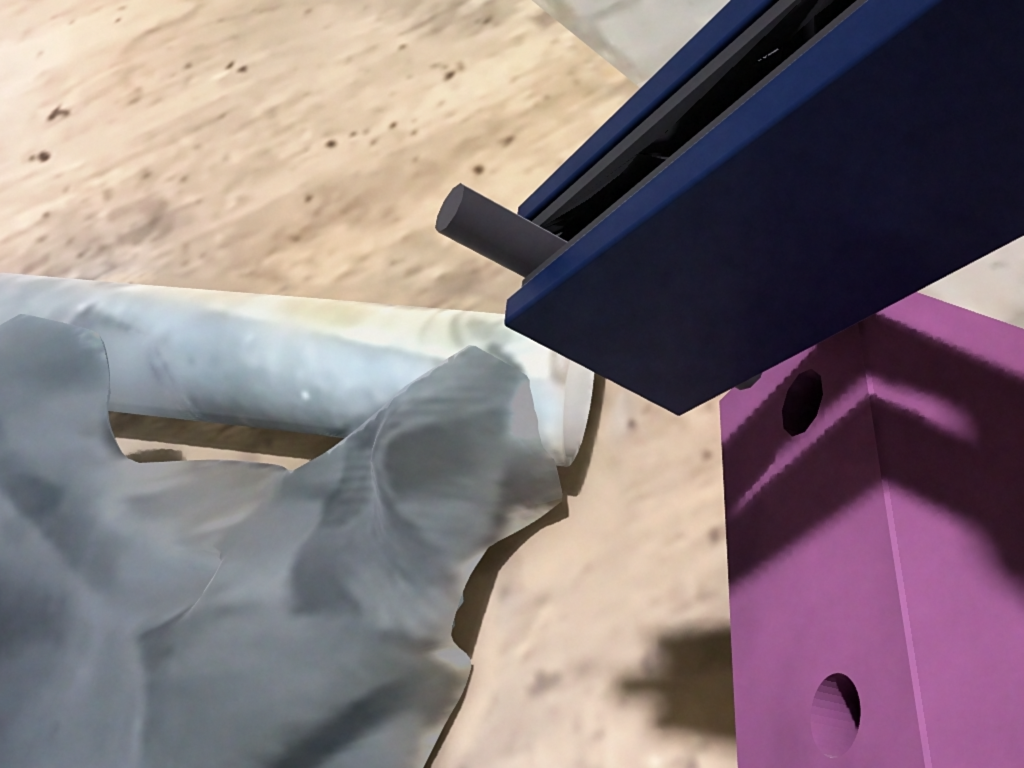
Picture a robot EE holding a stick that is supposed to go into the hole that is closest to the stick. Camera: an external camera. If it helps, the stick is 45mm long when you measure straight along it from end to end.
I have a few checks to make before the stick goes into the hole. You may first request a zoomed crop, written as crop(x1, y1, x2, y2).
crop(690, 300, 880, 490)
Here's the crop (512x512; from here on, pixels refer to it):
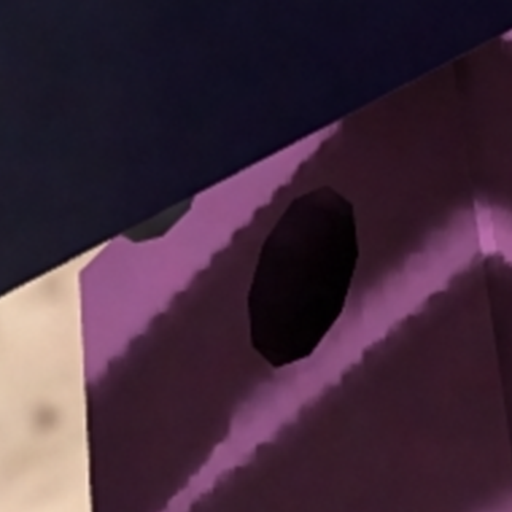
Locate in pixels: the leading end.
[159, 185]
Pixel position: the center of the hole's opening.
[301, 276]
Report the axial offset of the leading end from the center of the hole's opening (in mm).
10.5 mm
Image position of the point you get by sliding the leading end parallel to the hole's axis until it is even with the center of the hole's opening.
[350, 243]
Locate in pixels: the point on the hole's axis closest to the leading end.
[114, 220]
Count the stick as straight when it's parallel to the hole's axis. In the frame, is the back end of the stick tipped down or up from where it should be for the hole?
up
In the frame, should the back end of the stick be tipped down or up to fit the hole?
down
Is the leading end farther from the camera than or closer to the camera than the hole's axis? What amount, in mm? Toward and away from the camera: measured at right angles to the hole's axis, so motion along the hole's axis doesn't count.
Closer, 3.5 mm
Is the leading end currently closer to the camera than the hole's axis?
Yes
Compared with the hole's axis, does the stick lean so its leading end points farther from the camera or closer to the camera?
Farther
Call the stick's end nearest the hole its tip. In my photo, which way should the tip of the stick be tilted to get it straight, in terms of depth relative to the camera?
Toward the camera
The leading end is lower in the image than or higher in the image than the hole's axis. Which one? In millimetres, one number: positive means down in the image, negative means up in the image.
-2.2
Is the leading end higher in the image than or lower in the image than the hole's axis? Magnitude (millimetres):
Higher, 2.2 mm
